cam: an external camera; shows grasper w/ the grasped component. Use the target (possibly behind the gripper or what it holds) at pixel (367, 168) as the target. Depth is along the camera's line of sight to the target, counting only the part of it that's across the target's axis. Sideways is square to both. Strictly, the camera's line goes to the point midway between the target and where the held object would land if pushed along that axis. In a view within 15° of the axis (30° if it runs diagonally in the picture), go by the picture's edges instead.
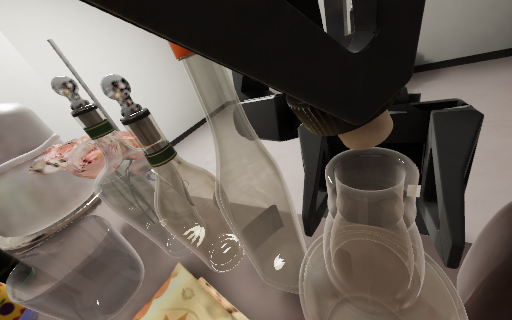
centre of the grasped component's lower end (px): (366, 133)
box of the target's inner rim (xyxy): [333, 151, 405, 190]
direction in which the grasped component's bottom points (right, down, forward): [0.65, 0.58, 0.48]
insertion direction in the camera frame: [0.30, 0.81, 0.51]
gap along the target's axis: 15 mm
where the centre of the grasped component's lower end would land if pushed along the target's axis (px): (367, 168)

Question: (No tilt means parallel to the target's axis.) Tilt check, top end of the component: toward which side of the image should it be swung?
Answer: Right

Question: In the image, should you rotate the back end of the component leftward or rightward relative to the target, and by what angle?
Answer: Rightward, 19°

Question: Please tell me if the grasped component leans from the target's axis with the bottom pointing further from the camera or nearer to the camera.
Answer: further

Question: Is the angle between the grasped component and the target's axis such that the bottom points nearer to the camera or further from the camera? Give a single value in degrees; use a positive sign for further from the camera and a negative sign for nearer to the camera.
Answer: 16
